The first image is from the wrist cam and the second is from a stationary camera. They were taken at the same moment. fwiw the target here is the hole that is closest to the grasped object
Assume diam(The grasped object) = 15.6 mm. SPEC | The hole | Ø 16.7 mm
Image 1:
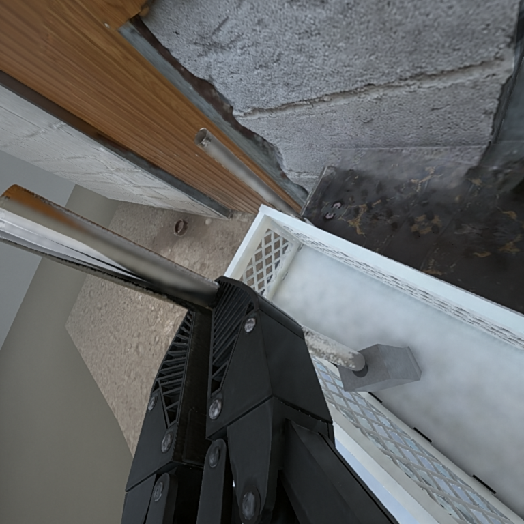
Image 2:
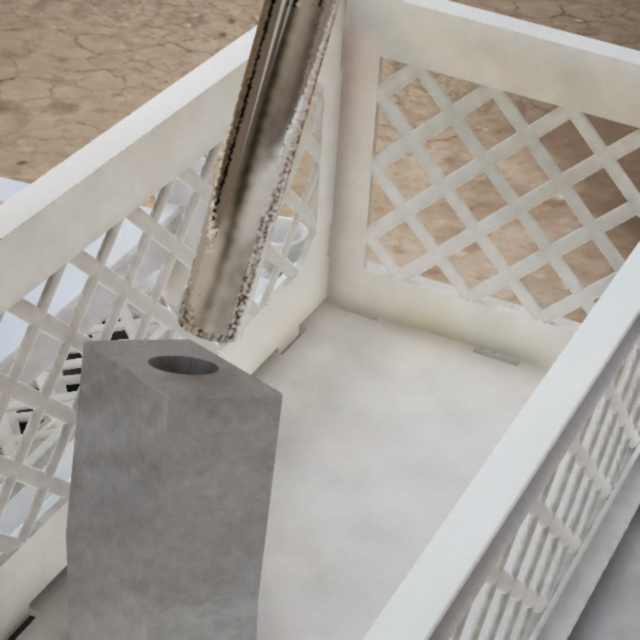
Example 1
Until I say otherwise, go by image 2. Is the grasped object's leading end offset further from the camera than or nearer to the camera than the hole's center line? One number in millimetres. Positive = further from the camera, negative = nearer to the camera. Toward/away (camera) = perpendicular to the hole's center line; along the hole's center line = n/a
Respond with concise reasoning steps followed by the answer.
Image 2: leading end at x=210, y=327, hole at x=183, y=365
Image 1: leading end at x=355, y=361, hole at x=359, y=367
Let g be the gap along the axis, d the offset away from image 2's camera, and s the offset to the right in image 2
s ≈ 5.2 mm
In image 2 it looks 9.4 mm out along the axis: 0.97 g + 0.25 d = 9.4
In image 1 it looks 2.5 mm out along the axis: 0.55 g + 0.82 d - 0.13 s = 2.5
Solving: g = 10.5 mm, d = -3.2 mm
Final answer: -3.2
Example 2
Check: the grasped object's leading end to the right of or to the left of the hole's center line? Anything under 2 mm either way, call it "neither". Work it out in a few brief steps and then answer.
Leading end at x=210, y=327, hole at x=183, y=365
Gap along the axis ≈ 10.6 mm
Pushed straight in, it lands at x=205, y=370
Its miss has a component of 22.3 px to the right
Scale that way ≈ 4.29 px/mm
Offset = 22.3 / 4.29 = 5.2 mm
Final answer: Right
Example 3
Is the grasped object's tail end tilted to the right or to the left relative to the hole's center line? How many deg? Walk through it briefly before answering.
Leading end at x=210, y=327
50 mm back along its center line: x=266, y=126
If it were straight, that would be at x=233, y=111
The difference has a component of 33.8 px to the right
At about 4.5 px/mm, that's 33.8 / 4.5 = 7.5 mm
Its tail end leans asin(7.5 / 50) = 9° that way, so its leading end points to the left
Final answer: Right, 9°
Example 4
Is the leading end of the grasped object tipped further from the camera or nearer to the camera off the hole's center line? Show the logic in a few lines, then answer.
If it were straight, the grasped object would be seen about 77° from end-on
It's seen about 66° from end-on
Its tail end leans 77 - 66 = 11° nearer to the camera, so its leading end points further from the camera
Final answer: Further
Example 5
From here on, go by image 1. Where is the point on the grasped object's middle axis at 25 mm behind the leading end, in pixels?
x=343, y=355
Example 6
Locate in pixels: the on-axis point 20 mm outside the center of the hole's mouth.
x=345, y=366
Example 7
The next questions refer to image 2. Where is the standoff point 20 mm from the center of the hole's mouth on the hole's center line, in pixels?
x=192, y=281
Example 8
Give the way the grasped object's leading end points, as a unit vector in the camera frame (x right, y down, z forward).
[-0.27, 0.88, 0.38]
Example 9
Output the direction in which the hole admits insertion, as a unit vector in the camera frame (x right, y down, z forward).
[-0.12, 0.97, 0.22]
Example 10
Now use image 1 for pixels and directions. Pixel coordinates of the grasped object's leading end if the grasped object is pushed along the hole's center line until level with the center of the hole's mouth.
x=363, y=361
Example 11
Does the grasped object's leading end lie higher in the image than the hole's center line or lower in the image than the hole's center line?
Higher
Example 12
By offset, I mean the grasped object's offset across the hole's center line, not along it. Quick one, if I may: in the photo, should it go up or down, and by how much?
Down, 4.7 mm
